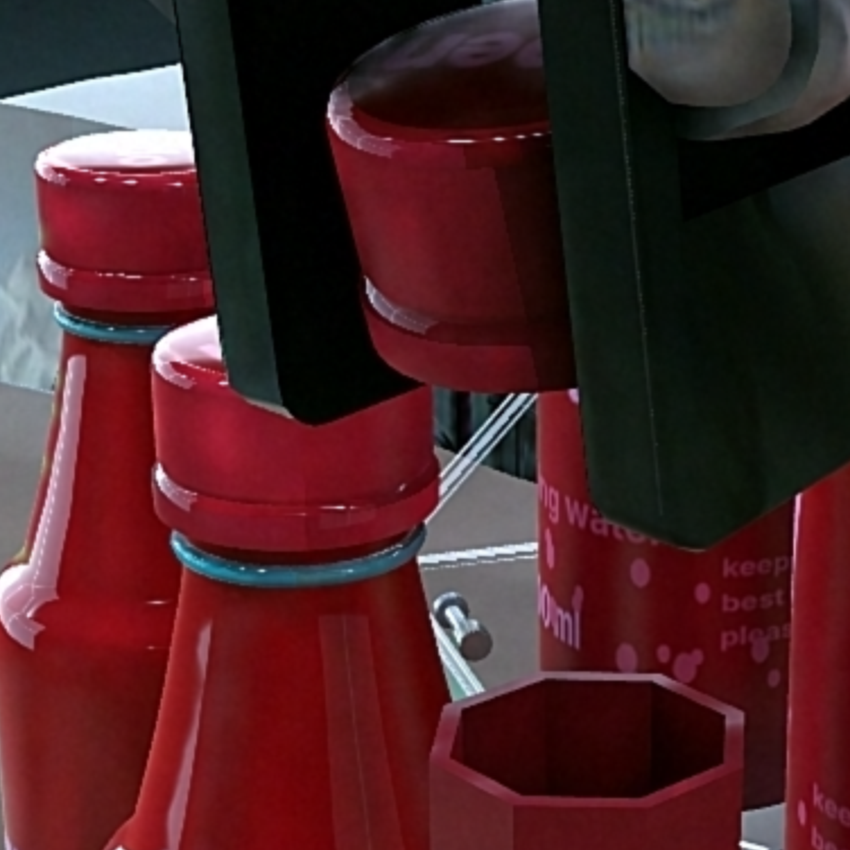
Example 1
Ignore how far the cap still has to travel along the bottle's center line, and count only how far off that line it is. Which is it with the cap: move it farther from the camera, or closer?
Move it closer to the camera, 2 mm.
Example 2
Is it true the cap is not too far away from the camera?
No
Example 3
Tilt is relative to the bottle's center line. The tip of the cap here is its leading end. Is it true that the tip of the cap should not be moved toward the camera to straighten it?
No
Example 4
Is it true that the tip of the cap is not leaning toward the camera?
Yes
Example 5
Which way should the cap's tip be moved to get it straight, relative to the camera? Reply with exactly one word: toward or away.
toward
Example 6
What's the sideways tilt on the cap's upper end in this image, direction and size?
Left, 11°
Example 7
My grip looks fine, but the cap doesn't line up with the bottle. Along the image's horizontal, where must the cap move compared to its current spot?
To the right of it.
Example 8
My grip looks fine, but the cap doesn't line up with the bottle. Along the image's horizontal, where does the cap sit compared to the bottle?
To the left of it.
